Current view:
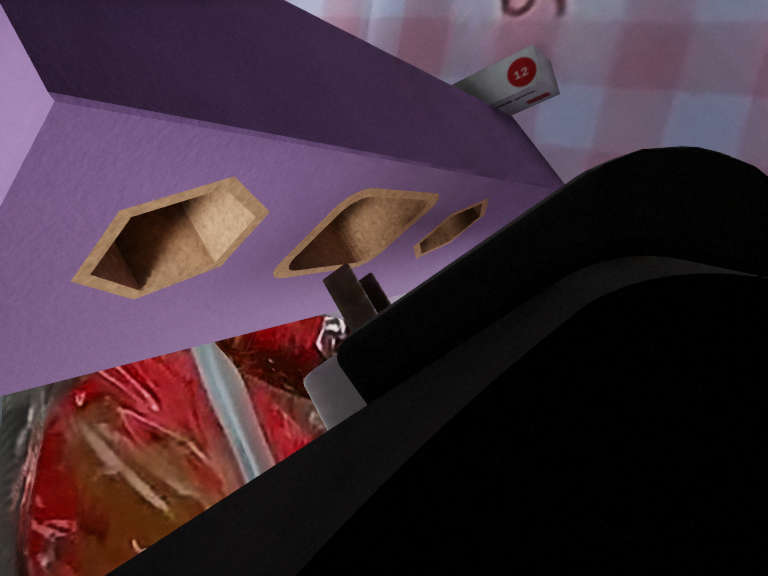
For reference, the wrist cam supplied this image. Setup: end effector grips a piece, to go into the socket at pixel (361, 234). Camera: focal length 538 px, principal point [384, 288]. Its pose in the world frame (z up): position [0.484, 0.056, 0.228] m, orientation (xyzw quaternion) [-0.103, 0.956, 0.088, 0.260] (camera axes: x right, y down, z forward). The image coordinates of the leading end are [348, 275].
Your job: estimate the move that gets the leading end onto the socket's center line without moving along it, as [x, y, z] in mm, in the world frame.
[2.7, 3.1, -22.0]
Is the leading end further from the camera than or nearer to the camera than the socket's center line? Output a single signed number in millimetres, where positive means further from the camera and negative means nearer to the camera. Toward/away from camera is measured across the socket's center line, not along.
-21.0
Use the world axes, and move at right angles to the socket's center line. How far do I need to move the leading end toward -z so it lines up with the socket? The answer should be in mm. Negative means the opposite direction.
22.0
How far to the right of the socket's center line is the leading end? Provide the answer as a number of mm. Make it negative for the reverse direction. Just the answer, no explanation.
-7.5
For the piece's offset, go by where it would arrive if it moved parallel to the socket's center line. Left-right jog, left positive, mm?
-7.5 mm
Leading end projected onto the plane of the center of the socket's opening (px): [316, 225]
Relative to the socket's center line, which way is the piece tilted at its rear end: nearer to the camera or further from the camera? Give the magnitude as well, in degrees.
Nearer, 4°
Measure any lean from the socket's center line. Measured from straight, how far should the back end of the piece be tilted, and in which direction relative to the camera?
4°, away from the camera
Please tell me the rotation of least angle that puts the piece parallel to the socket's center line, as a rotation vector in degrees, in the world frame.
[-3, -3, -1]
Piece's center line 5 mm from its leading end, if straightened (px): [361, 296]
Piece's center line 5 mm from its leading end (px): [360, 296]
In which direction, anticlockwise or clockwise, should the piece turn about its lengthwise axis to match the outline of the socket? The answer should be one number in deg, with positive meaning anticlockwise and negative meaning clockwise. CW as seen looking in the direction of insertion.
16
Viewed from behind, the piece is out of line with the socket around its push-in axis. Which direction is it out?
Clockwise
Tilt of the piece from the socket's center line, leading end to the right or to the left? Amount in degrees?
Right, 2°
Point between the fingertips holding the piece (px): [466, 458]
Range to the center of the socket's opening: 13.3 cm
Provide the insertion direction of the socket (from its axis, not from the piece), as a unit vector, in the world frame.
[0.75, -0.66, 0.00]
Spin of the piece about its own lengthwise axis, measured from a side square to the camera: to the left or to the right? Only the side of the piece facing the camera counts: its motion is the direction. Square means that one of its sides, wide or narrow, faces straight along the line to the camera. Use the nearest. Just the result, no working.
Left
